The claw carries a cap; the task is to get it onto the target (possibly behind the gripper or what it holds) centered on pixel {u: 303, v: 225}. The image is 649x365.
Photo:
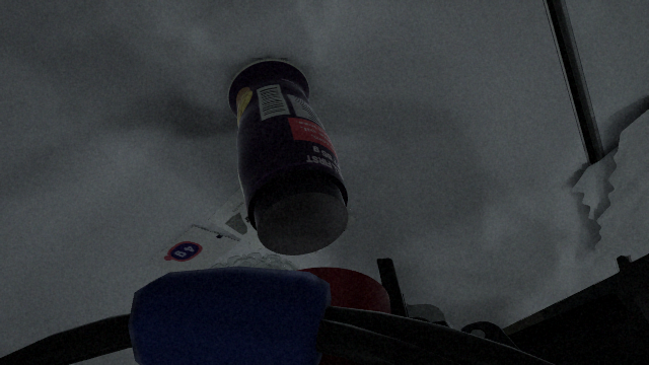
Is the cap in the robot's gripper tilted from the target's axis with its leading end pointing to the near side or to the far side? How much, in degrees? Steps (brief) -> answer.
If it were straight, the cap would be seen about 59° from end-on
It's seen about 58° from end-on
Its back end leans 59 - 58 = 1° to the near side, so its leading end points to the far side
=> Far side, 1°
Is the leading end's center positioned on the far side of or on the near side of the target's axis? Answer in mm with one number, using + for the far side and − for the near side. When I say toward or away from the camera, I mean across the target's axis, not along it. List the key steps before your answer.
Leading end at (320, 308), target at (303, 225)
Gap along the axis ≈ 50.9 mm
Pushed straight on, it lands at (294, 208)
Its miss has a component of 19.4 px to the near side
Scale that way ≈ 1.49 px/mm
Offset = 19.4 / 1.49 = 13.0 mm
=> -13.0
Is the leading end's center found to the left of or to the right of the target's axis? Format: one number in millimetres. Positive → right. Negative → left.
-1.9
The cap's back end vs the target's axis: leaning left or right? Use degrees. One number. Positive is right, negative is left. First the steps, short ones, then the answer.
Leading end at (320, 308)
20 mm back along its center line: (323, 361)
If it were straight, that would be at (333, 360)
The difference has a component of 10.0 px left
At about 3.01 px/mm, that's 10.0 / 3.01 = 3.3 mm
Its back end leans asin(3.3 / 20) = 9° that way, so its leading end points right
=> -9
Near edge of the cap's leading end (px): (309, 267)
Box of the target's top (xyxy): [257, 192, 348, 255]
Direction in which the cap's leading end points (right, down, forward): [-0.06, -0.69, 0.72]
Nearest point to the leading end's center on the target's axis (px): (329, 324)
